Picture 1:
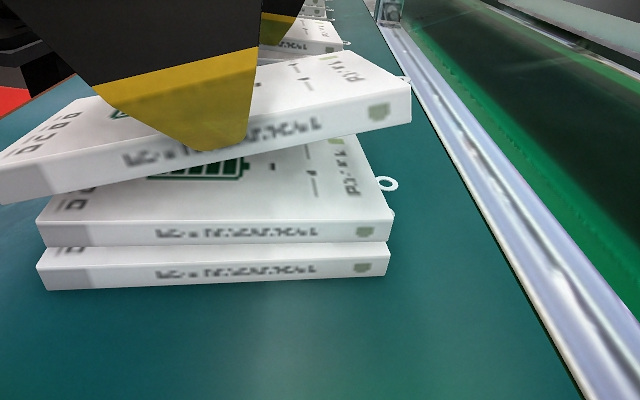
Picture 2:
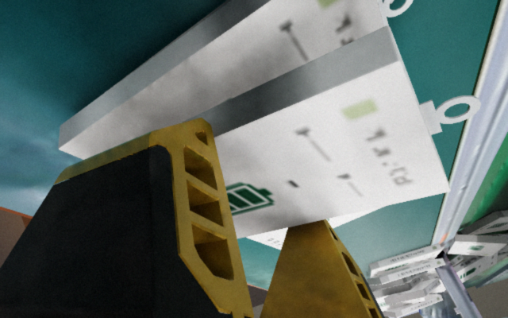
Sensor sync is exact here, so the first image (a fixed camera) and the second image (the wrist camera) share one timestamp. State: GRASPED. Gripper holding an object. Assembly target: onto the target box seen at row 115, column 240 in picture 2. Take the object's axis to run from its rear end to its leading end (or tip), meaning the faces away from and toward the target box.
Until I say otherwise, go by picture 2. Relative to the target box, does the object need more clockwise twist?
Yes.

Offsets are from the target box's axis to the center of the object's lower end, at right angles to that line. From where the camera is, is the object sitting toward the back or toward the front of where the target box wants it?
back

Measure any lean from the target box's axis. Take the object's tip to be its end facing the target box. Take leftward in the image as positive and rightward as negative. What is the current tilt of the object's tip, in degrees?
-14°

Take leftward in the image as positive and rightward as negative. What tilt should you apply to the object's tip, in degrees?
14°

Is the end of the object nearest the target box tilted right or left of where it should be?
right
